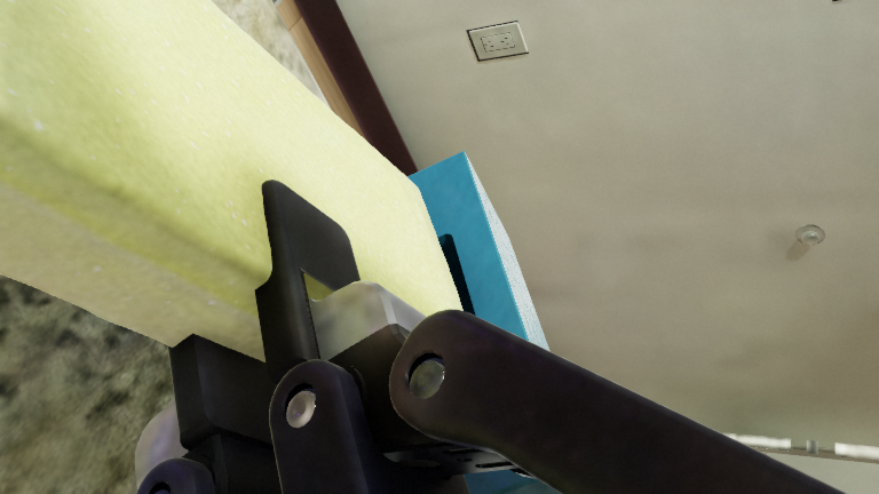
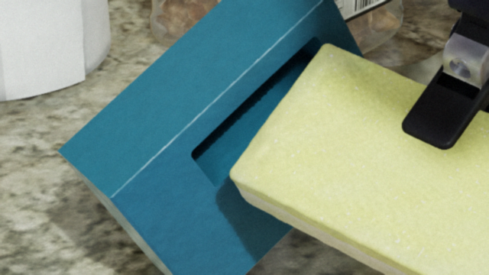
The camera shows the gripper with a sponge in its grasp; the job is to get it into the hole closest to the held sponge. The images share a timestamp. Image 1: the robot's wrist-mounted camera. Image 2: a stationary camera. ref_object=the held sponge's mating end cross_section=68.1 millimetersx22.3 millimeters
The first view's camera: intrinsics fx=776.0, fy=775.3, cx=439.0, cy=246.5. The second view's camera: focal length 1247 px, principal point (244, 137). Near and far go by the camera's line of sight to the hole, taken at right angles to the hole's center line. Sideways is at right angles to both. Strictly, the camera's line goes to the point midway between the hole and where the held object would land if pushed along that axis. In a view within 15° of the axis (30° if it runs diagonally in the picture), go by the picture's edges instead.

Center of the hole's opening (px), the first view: (433, 335)
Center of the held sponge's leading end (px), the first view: (421, 309)
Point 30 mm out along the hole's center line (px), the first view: (381, 259)
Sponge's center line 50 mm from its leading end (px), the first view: (285, 215)
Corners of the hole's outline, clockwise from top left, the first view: (377, 264), (452, 231), (508, 430), (410, 469)
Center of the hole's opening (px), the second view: (265, 111)
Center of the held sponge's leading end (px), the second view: (282, 119)
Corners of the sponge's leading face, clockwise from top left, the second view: (323, 39), (336, 71), (241, 199), (225, 171)
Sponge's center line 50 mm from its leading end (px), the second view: (389, 168)
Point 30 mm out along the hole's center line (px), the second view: (311, 143)
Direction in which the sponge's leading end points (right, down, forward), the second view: [-0.77, -0.37, 0.52]
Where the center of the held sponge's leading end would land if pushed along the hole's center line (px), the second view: (265, 107)
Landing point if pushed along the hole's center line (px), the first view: (439, 336)
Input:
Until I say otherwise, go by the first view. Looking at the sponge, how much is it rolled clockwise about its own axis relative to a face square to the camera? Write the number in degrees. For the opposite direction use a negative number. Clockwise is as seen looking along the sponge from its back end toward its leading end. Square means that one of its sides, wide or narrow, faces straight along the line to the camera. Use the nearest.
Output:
31
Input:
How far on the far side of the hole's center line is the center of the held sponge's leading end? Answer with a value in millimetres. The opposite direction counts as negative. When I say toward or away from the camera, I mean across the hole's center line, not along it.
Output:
-1.4
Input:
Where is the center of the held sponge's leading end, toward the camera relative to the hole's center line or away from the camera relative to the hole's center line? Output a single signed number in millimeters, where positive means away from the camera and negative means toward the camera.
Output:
-1.4
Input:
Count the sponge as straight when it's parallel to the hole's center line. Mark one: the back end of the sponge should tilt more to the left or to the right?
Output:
right
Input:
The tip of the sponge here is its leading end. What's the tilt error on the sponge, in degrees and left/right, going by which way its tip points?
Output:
13° right
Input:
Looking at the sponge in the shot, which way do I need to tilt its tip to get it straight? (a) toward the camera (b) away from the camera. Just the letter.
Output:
a
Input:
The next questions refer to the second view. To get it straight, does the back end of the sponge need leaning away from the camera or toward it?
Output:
Toward the camera
